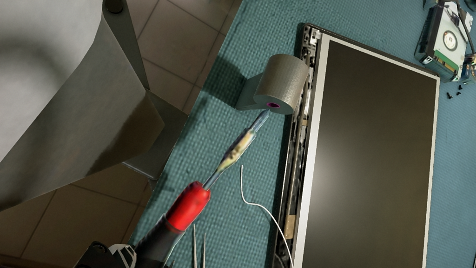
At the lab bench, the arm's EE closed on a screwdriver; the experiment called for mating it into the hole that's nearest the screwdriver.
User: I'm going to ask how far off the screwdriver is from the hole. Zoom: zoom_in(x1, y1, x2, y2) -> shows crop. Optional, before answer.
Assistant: zoom_in(220, 60, 320, 160)
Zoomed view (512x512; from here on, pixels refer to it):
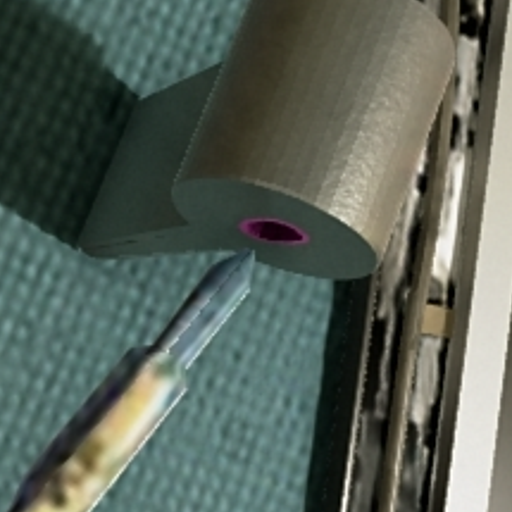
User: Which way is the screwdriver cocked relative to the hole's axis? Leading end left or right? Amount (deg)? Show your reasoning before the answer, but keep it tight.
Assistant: Leading end at (250, 249)
30 mm back along its center line: (125, 418)
If it were straight, that would be at (173, 443)
The difference has a component of 54.0 px left
At about 7.18 px/mm, that's 54.0 / 7.18 = 7.5 mm
Its back end leans asin(7.5 / 30) = 14° that way, so its leading end points right
Answer: right, 14°
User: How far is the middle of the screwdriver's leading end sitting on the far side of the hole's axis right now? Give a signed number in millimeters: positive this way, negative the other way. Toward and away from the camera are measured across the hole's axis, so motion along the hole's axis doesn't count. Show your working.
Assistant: Leading end at (250, 249), hole at (272, 231)
Gap along the axis ≈ 2.4 mm
Pushed straight in, it lands at (256, 234)
Its miss has a component of 8.1 px to the far side
Scale that way ≈ 2.37 px/mm
Offset = 8.1 / 2.37 = 3.4 mm
Answer: 3.4
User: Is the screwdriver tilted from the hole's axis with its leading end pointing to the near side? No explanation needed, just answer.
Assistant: yes
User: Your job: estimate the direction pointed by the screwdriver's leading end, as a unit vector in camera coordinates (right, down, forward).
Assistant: [0.59, -0.80, 0.07]
